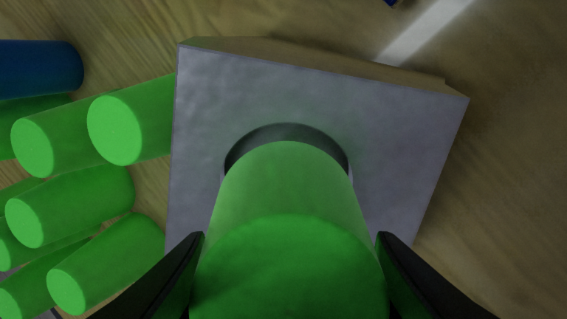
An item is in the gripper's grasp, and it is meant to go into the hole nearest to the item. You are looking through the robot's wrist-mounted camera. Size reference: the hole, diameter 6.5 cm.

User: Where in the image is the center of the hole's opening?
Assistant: (286, 185)
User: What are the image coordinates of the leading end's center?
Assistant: (286, 210)
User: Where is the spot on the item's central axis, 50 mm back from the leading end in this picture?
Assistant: (287, 252)
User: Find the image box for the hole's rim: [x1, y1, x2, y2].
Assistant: [220, 122, 352, 239]
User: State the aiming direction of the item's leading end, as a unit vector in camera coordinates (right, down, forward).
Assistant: [0.00, -0.12, 0.99]
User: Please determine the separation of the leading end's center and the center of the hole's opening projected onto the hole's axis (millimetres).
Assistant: 22 mm
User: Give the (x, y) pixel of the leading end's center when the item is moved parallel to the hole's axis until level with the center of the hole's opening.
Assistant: (286, 187)
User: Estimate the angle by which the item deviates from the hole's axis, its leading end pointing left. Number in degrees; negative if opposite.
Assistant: 0
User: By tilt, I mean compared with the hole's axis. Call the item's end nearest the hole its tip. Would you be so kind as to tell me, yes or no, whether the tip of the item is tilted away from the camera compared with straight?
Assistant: Yes
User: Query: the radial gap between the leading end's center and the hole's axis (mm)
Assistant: 1 mm
